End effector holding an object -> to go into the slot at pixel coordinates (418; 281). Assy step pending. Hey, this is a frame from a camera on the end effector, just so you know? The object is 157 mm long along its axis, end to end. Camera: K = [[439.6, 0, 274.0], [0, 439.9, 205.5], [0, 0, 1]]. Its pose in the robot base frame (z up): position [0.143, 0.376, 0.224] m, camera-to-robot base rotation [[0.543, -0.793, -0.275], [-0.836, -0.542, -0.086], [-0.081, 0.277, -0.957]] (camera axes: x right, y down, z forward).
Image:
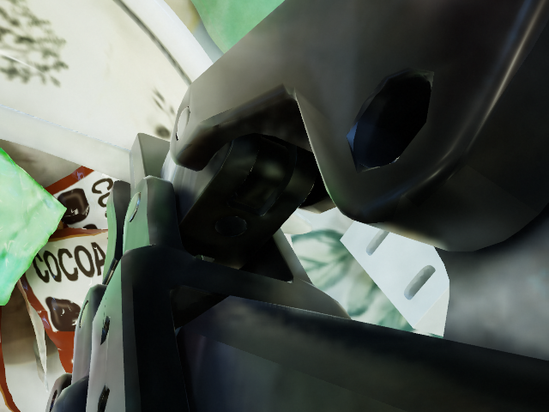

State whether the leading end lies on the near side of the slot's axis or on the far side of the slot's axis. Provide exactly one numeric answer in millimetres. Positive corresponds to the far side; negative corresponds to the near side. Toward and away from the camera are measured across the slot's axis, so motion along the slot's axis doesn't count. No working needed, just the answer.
9
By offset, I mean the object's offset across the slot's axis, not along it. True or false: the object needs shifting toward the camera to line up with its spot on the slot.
True
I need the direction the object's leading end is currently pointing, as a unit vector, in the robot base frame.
[0.13, -0.94, -0.32]
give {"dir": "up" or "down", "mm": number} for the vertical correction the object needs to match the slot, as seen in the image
{"dir": "down", "mm": 3}
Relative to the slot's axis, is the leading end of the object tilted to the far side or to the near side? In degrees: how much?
14.9 degrees to the near side
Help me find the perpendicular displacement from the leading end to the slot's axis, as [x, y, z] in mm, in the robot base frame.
[0.4, -4.8, 7.8]
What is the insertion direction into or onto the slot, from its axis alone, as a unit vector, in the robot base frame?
[0.00, -0.85, -0.53]
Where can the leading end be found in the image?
[311, 229]
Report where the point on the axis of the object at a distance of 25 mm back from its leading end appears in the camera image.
[238, 203]
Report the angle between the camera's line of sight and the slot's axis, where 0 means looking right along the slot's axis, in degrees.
34.5
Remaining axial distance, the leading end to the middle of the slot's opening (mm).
48 mm
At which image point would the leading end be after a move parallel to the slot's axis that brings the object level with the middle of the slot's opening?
[402, 266]
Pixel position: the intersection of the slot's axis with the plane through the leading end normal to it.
[325, 245]
